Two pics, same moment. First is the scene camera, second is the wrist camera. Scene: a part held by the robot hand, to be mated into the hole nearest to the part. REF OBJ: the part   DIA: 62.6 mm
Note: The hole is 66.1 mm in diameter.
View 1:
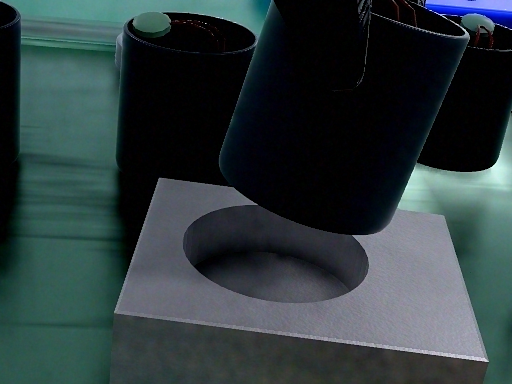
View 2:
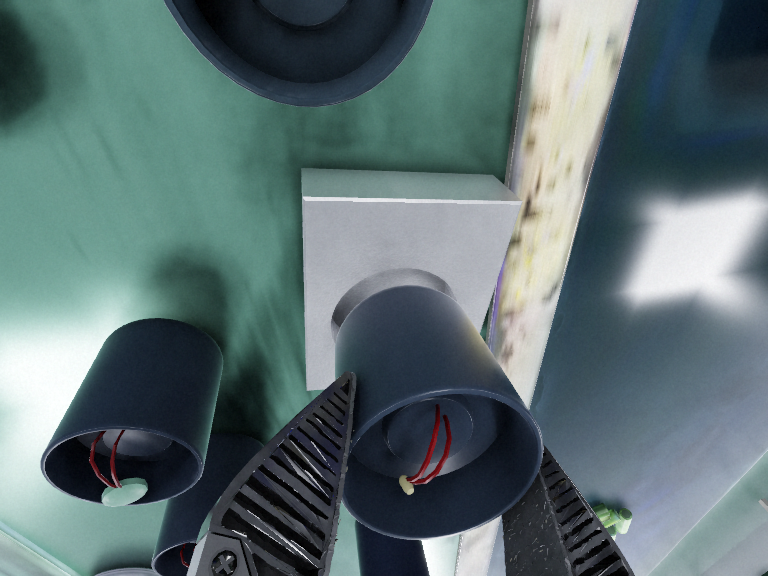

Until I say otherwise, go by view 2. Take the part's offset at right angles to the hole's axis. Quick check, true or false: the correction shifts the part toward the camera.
False
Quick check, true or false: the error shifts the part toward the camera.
True
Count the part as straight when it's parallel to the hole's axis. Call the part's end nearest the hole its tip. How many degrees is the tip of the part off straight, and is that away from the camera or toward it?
12°, away from the camera
